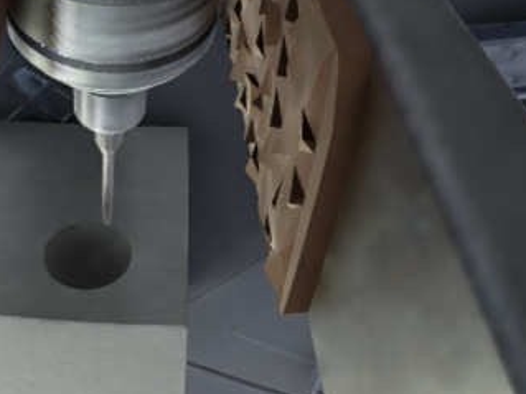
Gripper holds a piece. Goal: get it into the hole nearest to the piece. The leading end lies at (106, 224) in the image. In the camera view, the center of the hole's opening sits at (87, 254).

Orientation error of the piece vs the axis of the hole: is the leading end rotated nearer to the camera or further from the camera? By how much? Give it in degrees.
4° further

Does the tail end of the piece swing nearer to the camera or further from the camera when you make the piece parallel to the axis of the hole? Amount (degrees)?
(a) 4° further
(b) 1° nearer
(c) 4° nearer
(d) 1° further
a

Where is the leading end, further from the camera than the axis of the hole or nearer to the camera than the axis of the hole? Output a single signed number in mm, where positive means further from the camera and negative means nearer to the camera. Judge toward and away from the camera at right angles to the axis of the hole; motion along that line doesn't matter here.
1.2

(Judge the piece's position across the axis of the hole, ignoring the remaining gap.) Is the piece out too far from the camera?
Yes

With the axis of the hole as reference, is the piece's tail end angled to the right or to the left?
Right

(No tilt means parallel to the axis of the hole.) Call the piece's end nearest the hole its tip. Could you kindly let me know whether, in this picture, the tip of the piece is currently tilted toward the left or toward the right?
The tip is tilted toward the left.

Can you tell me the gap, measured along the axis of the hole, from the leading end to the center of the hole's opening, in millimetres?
6.3

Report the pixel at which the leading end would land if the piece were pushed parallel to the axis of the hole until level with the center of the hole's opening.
(108, 247)
